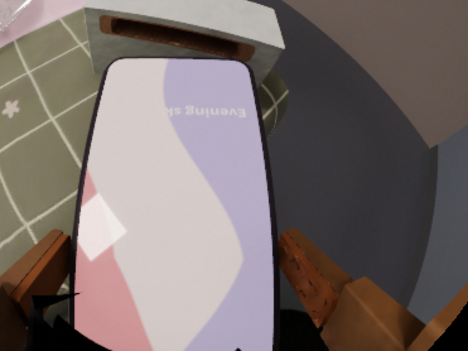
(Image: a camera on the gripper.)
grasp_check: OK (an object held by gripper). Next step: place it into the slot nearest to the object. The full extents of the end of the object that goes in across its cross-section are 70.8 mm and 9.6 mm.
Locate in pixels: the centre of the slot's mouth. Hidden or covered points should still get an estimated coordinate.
(176, 37)
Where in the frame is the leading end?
(178, 61)
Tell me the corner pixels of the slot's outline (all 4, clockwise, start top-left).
(110, 17), (244, 44), (237, 58), (111, 33)
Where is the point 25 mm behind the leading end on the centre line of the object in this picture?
(177, 103)
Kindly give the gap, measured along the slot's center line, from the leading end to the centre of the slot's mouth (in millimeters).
16
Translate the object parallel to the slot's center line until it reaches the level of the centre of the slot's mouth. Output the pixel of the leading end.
(182, 40)
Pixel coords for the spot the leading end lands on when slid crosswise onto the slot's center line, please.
(171, 57)
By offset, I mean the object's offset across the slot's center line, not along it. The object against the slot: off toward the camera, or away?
away
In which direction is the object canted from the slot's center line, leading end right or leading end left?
left
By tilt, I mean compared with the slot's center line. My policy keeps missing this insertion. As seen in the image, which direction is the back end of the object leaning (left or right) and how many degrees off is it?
Right, 6 degrees
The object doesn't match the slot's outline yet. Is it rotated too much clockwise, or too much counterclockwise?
It's rotated too much counterclockwise.
